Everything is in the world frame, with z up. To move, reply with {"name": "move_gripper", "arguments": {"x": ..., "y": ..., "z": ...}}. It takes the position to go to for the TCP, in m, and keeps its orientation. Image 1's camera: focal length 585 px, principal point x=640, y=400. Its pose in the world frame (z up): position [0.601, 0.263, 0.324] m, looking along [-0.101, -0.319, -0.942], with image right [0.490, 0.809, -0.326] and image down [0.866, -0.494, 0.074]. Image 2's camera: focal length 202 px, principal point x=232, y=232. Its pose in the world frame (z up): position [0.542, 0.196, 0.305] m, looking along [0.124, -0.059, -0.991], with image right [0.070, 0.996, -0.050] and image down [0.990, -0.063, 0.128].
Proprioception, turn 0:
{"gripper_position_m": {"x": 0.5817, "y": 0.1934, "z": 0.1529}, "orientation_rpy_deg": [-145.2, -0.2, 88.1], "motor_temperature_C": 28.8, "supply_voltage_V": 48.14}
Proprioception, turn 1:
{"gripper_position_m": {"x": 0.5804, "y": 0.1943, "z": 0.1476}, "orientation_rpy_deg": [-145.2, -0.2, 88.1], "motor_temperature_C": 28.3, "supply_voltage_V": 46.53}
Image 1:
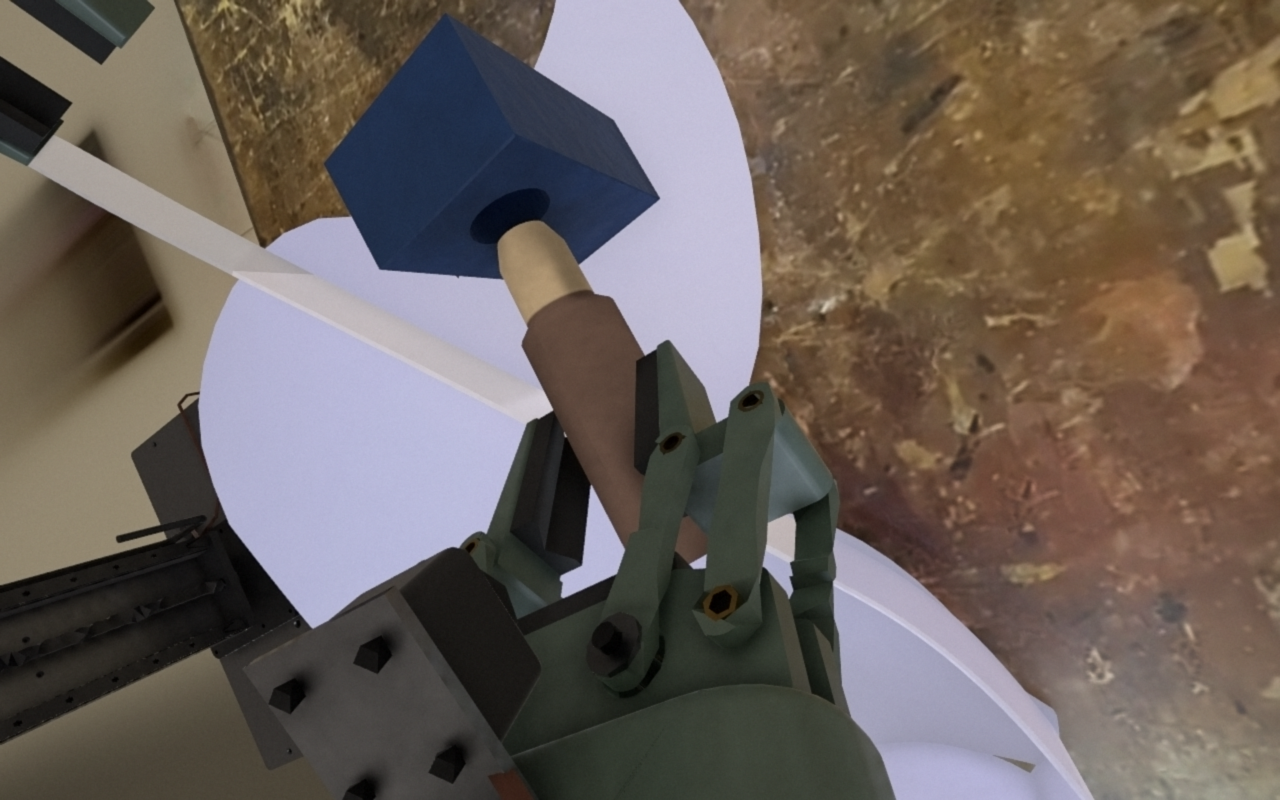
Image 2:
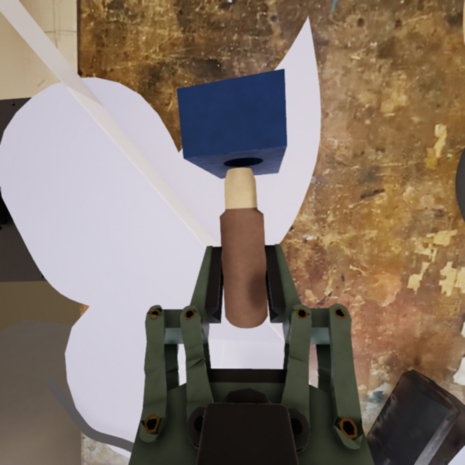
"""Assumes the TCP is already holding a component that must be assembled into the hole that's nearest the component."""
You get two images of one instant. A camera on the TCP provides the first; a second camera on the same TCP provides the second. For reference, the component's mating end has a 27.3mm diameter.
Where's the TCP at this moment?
{"x": 0.5804, "y": 0.1943, "z": 0.1476}

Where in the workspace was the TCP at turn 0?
{"x": 0.5817, "y": 0.1934, "z": 0.1529}

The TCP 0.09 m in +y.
{"name": "move_gripper", "arguments": {"x": 0.5804, "y": 0.2843, "z": 0.1476}}
